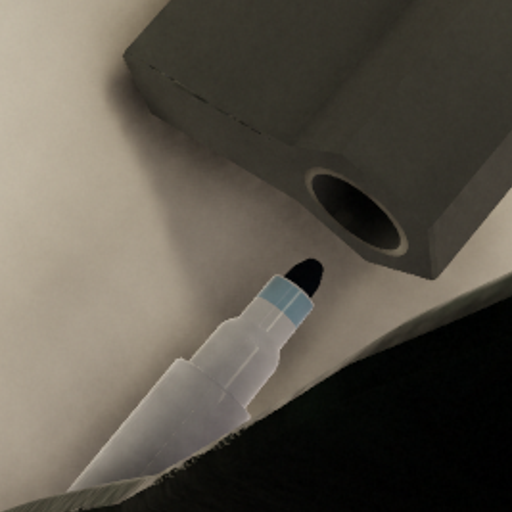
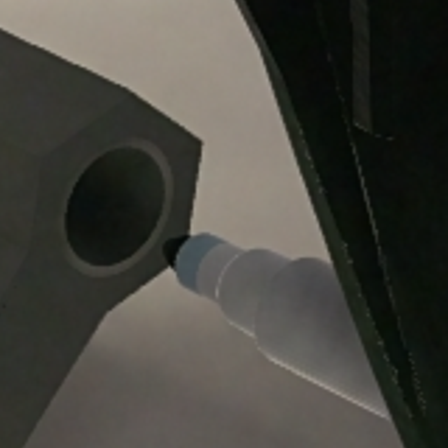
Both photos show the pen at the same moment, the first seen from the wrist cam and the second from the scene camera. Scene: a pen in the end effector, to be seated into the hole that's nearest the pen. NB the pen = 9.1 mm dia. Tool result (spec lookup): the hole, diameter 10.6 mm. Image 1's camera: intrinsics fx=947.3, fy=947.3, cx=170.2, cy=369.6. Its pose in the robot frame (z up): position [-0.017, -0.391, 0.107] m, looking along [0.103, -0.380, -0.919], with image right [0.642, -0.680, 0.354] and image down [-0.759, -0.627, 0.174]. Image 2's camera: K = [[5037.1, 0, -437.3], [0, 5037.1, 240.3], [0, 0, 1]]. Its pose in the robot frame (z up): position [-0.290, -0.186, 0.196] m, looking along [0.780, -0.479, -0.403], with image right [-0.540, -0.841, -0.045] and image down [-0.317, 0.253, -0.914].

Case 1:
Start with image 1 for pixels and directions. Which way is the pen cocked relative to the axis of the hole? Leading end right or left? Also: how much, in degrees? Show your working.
Leading end at [318, 262]
20 mm back along its center line: [189, 418]
If it were straight, that would be at [188, 417]
The difference has a component of 1.3 px right
At about 10.39 px/mm, that's 1.3 / 10.39 = 0.1 mm
Its tail end leans asin(0.1 / 20) = 0° that way
Answer: 0°
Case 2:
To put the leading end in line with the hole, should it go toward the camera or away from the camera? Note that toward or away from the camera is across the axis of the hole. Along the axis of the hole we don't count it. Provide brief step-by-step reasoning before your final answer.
Image 1: leading end at [318, 262], hole at [355, 212]
Image 2: leading end at [168, 246], hole at [115, 206]
Let g be the gap along the axis, d the offset away from image 1's camera, and s the offset to the right in image 1
s ≈ 0.3 mm
In image 1 it looks 5.9 mm out along the axis: 0.94 g + 0.34 d = 5.9
In image 2 it looks 1.0 mm across the axis (down is positive): 0.5 d - 0.87 s = 1.0
Solving: g = 5.4 mm, d = 2.5 mm
Answer: Toward
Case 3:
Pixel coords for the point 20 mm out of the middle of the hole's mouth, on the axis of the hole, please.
[223, 370]
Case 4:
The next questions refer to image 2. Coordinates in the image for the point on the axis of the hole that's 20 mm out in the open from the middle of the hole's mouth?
[270, 284]
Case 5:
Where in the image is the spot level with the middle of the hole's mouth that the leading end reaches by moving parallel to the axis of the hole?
[127, 225]
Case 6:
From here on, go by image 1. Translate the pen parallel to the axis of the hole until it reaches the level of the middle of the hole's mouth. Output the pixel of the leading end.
[352, 221]
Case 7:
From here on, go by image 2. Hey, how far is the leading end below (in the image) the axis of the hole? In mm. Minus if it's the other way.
1.0
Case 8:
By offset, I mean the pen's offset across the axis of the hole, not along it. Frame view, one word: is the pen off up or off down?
down
